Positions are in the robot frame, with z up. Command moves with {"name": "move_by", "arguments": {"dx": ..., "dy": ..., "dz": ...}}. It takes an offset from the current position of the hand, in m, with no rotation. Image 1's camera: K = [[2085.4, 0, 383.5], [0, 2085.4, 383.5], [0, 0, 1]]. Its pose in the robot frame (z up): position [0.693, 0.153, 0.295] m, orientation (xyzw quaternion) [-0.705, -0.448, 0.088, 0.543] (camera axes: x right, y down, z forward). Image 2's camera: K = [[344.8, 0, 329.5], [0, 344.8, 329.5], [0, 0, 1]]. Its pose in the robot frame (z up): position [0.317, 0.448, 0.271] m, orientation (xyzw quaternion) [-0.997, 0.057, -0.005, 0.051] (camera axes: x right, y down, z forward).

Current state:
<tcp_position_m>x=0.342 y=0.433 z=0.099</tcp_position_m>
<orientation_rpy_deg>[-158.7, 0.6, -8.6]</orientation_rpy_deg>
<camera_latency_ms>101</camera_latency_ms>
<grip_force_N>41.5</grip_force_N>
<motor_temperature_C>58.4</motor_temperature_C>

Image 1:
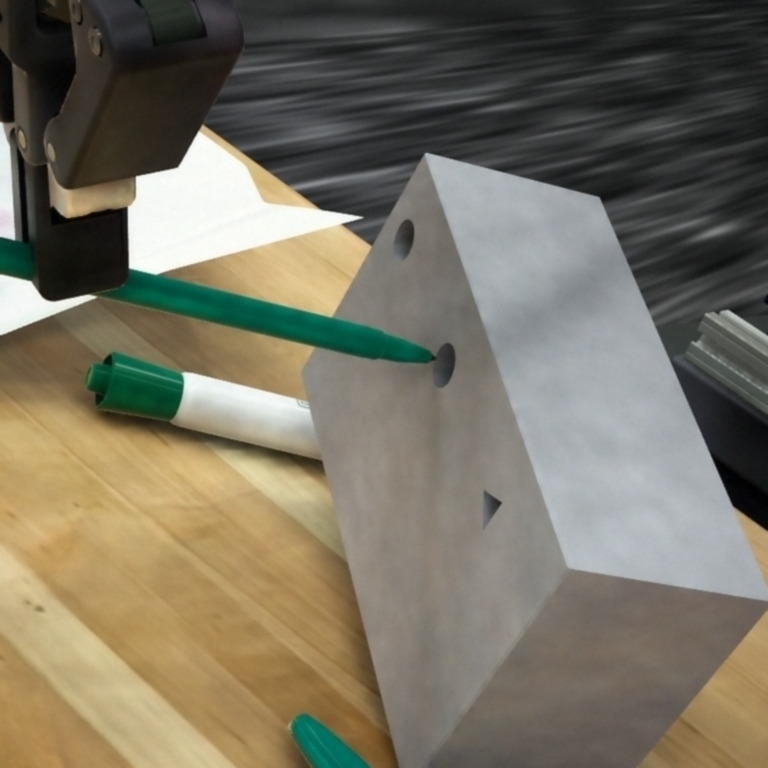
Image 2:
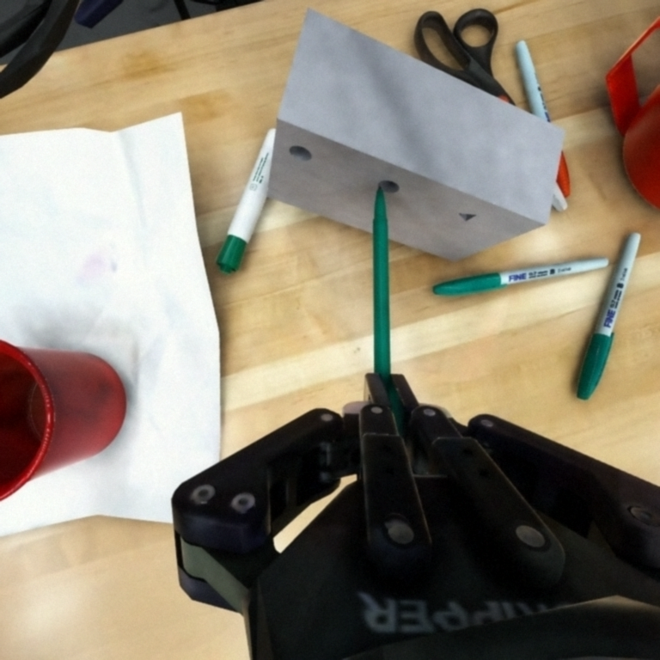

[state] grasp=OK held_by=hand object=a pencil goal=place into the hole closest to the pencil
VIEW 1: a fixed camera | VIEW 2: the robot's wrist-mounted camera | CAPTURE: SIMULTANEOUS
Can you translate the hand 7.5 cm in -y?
{"name": "move_by", "arguments": {"dx": 0.000, "dy": -0.075, "dz": 0.000}}
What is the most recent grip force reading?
41.5 N
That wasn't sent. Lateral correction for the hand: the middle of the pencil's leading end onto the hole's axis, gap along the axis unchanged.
{"name": "move_by", "arguments": {"dx": 0.005, "dy": -0.002, "dz": 0.001}}
